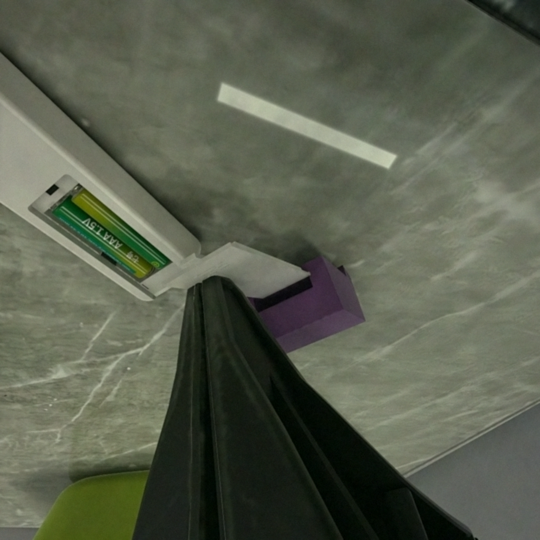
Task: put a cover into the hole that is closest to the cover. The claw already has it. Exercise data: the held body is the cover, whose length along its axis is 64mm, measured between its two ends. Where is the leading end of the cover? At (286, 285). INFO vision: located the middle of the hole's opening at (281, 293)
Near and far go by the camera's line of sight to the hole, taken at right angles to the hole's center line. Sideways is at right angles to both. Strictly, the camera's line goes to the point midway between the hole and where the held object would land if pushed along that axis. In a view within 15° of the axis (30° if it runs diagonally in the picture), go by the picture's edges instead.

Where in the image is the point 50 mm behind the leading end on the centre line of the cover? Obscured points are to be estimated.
(219, 269)

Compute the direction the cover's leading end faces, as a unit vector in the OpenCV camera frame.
[0.43, 0.13, 0.89]

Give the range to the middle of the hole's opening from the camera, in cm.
14.1 cm

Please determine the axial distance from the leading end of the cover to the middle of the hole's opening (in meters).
0.002 m

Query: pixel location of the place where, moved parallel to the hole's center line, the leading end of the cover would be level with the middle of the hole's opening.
(288, 286)

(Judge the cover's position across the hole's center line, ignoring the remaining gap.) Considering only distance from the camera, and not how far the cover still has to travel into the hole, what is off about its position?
It is too close to the camera

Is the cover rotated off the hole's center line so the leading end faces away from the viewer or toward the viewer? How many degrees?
away, 6°

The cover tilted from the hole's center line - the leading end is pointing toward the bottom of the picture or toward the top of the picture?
up

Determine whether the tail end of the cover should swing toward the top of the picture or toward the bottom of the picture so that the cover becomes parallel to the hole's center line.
up

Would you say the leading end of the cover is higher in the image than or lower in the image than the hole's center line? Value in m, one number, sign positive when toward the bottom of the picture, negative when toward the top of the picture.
-0.004
